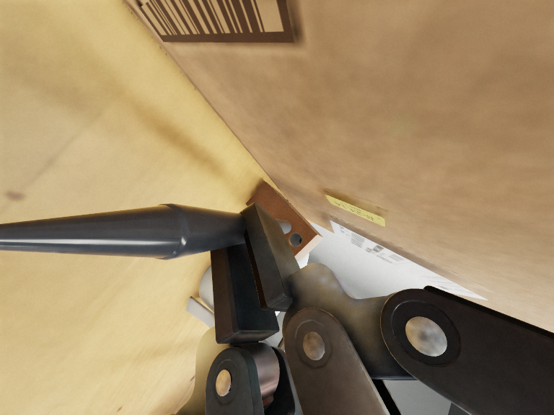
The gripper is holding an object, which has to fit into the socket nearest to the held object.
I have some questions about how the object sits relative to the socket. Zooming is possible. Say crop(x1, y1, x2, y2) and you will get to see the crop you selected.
crop(250, 180, 350, 280)
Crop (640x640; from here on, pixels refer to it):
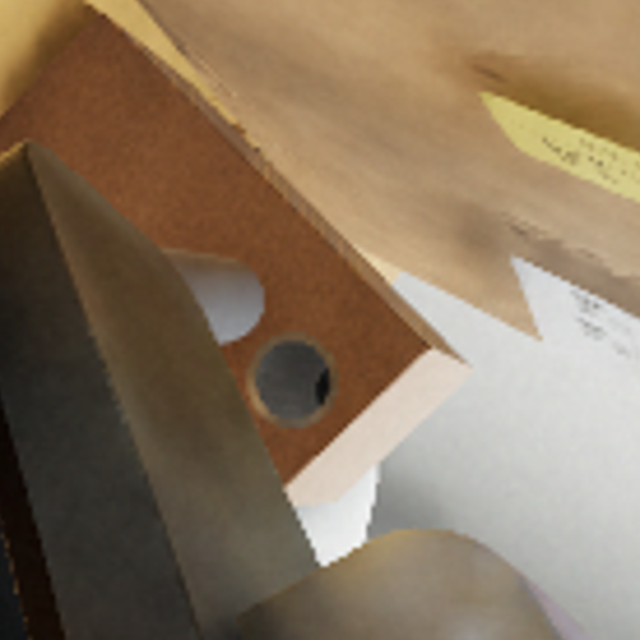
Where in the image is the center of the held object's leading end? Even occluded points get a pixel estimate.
(224, 299)
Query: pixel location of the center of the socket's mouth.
(292, 380)
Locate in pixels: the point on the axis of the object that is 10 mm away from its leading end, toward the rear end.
(209, 299)
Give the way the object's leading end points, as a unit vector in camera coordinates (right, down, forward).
[0.23, 0.10, 0.97]
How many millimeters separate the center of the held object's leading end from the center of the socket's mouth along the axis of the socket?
32.6 mm
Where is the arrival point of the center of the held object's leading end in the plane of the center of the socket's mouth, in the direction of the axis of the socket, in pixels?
(296, 326)
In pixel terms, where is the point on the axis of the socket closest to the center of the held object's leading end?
(219, 363)
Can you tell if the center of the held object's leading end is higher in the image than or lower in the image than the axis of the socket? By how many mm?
8.1 mm higher
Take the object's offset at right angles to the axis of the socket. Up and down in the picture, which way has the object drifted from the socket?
Up
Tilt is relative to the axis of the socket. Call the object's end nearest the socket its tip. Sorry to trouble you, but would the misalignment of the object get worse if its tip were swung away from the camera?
Yes
